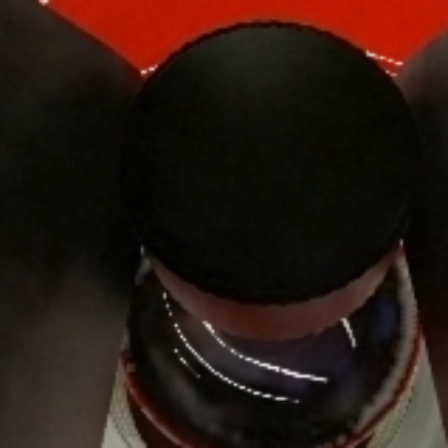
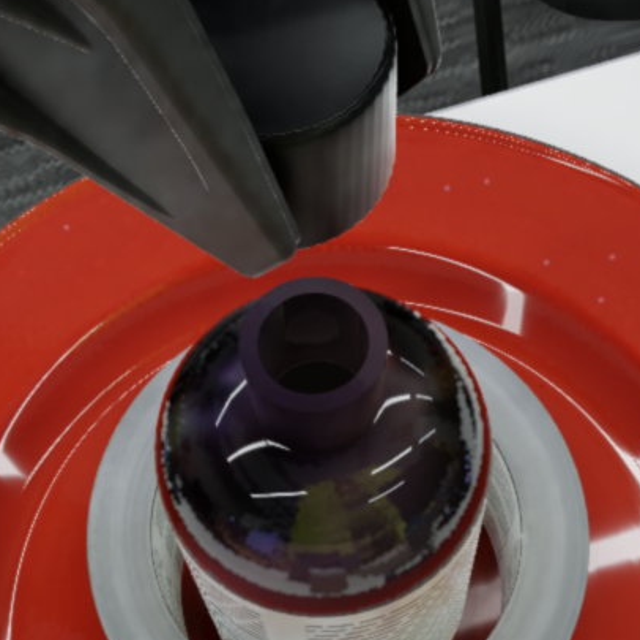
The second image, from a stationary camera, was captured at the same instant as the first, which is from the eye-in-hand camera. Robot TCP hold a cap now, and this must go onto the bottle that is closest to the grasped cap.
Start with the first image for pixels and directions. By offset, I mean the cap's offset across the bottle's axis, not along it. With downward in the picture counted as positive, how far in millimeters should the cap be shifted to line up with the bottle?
-2.7 mm

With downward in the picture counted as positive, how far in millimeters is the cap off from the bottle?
+2.7 mm
